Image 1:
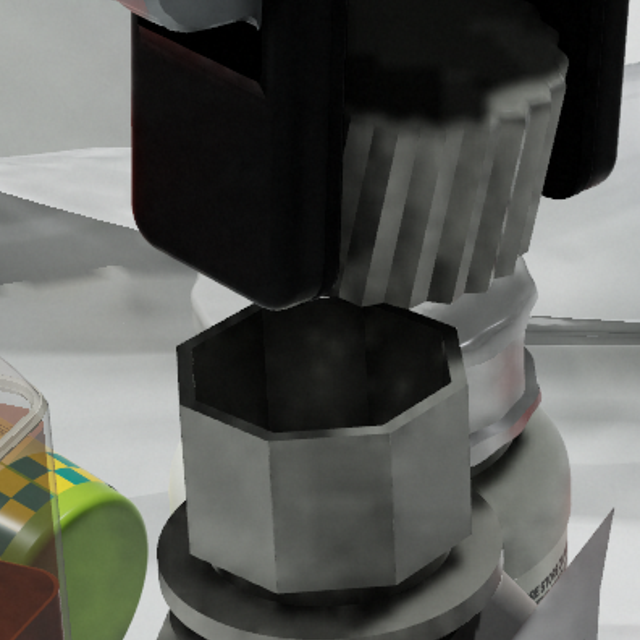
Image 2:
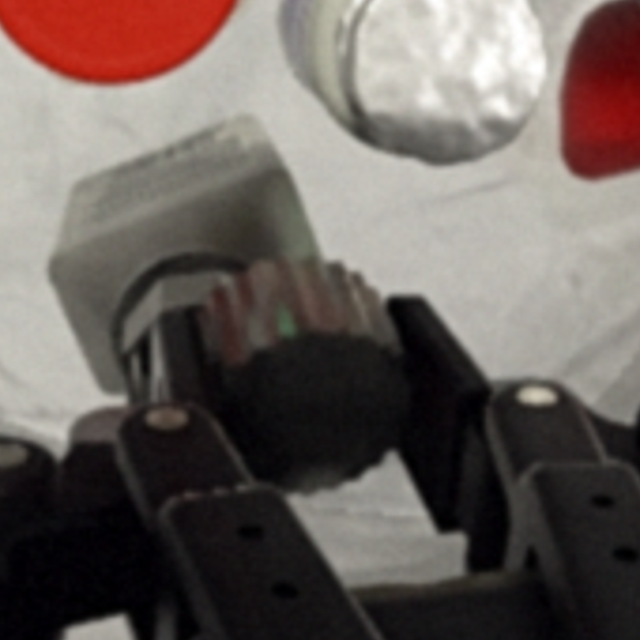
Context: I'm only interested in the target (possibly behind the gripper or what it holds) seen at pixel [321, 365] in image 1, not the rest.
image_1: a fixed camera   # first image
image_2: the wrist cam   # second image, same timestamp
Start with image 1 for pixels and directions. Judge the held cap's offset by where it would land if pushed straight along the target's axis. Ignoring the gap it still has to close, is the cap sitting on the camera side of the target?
No
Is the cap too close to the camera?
No.
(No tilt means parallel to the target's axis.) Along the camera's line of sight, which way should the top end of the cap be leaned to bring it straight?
Away from the camera
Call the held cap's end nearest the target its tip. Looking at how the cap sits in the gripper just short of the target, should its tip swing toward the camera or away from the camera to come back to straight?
Its tip should swing 7° toward the camera.
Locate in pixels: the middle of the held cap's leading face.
(356, 202)
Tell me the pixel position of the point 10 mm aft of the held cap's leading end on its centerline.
(375, 111)
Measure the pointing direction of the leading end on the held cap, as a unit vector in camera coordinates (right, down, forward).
[-0.19, 0.78, 0.60]
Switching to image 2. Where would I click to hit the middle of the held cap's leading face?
(287, 343)
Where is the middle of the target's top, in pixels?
(202, 376)
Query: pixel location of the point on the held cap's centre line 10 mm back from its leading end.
(299, 382)
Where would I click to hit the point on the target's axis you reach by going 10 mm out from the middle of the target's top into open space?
(204, 402)
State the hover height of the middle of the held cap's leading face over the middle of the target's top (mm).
8
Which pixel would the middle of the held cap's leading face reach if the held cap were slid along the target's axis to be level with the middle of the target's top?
(281, 324)
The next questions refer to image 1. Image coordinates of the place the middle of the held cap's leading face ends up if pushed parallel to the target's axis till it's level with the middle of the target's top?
(360, 282)
